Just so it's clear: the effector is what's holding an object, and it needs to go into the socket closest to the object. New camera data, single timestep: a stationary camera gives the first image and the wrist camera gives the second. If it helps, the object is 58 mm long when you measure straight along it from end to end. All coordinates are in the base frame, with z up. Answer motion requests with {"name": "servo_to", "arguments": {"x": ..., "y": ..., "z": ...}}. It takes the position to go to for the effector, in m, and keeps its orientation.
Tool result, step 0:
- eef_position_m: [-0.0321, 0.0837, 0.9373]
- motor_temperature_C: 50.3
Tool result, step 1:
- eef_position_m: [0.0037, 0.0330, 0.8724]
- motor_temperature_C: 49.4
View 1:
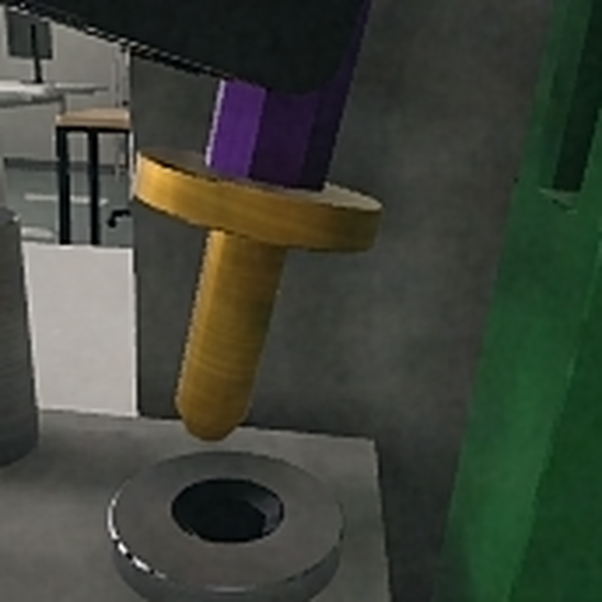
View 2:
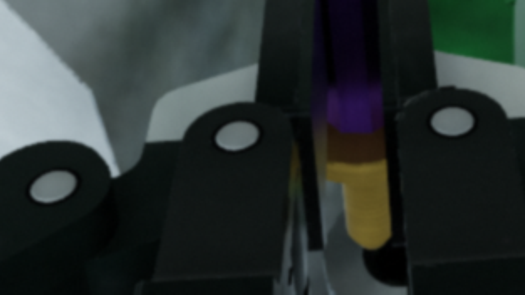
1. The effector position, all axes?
[0.0037, 0.0330, 0.8724]
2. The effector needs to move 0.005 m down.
{"name": "servo_to", "arguments": {"x": 0.0037, "y": 0.0330, "z": 0.8674}}
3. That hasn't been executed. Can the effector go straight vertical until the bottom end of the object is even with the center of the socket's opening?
{"name": "servo_to", "arguments": {"x": 0.0037, "y": 0.0330, "z": 0.8647}}
